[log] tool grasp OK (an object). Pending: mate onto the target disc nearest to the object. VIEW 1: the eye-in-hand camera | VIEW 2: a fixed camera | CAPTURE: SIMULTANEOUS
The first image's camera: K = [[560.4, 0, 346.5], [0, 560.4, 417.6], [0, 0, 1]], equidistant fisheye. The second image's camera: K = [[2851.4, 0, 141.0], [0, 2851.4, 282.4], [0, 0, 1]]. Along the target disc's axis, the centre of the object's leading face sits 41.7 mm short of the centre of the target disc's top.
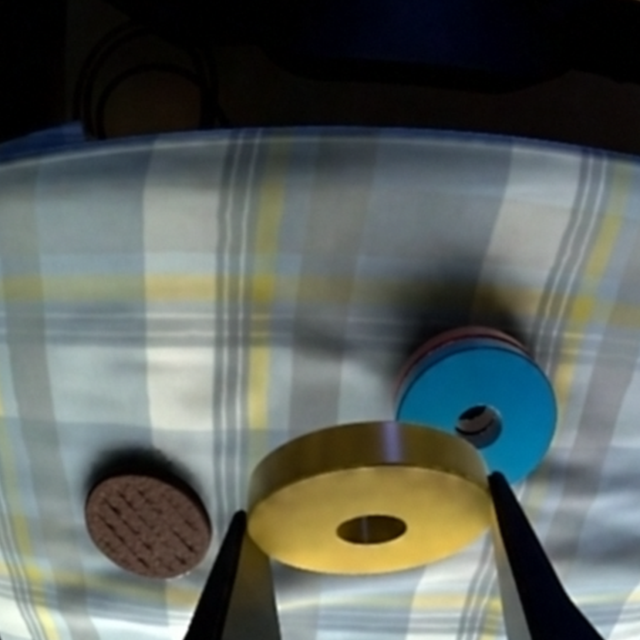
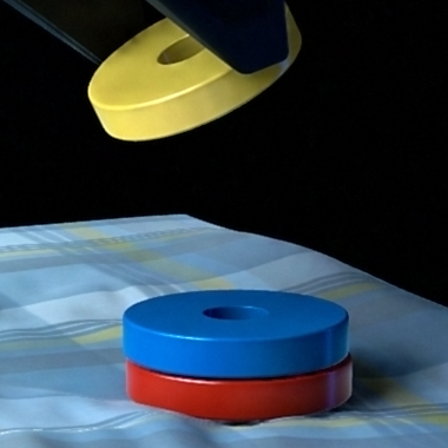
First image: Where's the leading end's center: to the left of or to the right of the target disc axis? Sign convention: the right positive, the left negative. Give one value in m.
-0.0273
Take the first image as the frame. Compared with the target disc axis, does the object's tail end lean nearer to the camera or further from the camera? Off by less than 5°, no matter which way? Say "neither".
further
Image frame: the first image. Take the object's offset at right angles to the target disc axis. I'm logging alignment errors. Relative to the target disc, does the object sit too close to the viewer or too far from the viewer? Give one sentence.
It sits too close to the viewer.
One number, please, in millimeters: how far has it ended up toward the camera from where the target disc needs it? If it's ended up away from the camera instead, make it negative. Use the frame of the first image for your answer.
+17.7 mm
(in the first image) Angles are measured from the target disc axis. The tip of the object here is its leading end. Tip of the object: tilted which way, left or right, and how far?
6.6° to the right
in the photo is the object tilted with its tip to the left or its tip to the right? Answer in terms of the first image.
right
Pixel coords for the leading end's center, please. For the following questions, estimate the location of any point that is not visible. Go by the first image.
(368, 490)
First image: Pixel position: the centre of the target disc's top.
(478, 427)
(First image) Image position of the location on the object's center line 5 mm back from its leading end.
(370, 513)
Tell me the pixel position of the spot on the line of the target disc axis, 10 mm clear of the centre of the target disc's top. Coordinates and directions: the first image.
(487, 445)
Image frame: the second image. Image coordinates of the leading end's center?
(202, 82)
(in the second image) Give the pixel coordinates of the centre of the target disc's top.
(235, 312)
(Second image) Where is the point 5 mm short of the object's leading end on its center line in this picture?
(192, 61)
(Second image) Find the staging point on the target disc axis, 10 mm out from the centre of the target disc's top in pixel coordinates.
(235, 263)
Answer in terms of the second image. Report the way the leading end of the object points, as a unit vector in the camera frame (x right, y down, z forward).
[0.42, 0.81, 0.41]
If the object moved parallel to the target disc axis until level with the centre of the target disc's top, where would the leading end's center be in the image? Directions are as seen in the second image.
(203, 279)
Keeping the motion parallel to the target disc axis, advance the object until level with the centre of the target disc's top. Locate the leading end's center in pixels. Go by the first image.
(360, 400)
